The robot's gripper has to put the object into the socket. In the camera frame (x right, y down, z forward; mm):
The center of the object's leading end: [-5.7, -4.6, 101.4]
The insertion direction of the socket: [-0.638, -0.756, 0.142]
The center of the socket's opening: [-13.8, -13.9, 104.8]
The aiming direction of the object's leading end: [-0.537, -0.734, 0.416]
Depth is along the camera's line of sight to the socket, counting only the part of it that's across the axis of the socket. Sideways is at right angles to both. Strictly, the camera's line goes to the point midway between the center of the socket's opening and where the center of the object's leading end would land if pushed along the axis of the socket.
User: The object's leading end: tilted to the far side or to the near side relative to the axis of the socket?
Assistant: Far side

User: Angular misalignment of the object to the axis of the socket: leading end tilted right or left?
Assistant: Right

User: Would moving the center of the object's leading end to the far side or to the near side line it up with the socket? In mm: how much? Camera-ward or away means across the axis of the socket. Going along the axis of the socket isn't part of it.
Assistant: 2 mm to the far side
